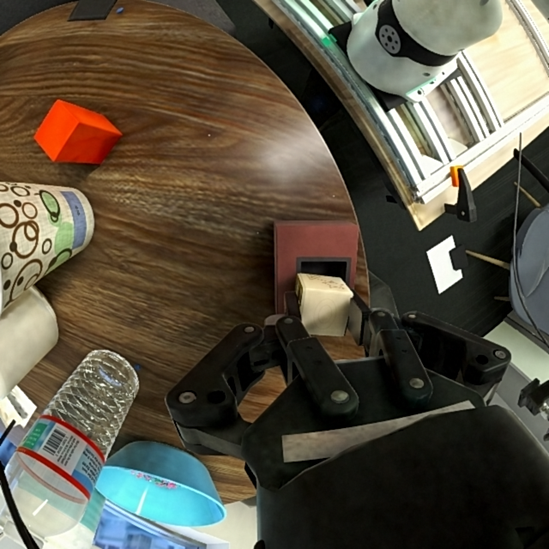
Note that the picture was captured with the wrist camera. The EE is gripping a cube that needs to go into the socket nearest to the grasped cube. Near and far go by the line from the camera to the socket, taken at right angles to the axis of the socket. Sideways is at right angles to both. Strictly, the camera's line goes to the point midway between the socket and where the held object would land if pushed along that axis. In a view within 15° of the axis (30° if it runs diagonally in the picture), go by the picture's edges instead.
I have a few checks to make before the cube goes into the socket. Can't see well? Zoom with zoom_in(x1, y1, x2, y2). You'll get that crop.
zoom_in(260, 250, 370, 360)
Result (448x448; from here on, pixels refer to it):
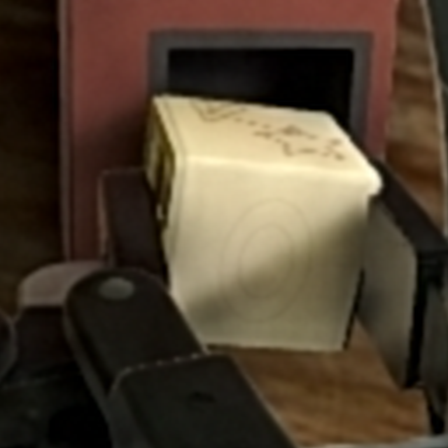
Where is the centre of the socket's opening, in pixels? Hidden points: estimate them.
(259, 136)
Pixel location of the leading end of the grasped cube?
(230, 184)
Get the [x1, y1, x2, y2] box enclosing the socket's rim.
[163, 44, 355, 225]
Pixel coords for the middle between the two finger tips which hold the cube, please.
(241, 215)
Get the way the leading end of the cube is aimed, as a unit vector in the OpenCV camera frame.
[-0.03, -0.33, 0.94]
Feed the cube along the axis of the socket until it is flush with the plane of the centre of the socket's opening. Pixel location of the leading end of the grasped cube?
(227, 179)
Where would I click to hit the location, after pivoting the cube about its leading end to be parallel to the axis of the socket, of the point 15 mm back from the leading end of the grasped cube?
(249, 221)
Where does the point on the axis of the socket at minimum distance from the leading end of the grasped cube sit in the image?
(261, 140)
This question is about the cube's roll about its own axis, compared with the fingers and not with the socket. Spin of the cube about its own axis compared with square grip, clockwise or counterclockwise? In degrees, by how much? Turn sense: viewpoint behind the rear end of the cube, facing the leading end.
8° clockwise
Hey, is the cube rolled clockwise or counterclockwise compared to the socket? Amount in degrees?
6° clockwise
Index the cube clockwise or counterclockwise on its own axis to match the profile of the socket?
Counterclockwise
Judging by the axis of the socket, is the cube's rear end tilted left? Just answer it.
Yes
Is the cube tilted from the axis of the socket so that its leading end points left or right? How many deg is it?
2° right
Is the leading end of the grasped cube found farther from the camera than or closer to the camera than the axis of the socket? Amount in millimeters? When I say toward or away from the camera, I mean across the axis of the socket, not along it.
4 mm farther
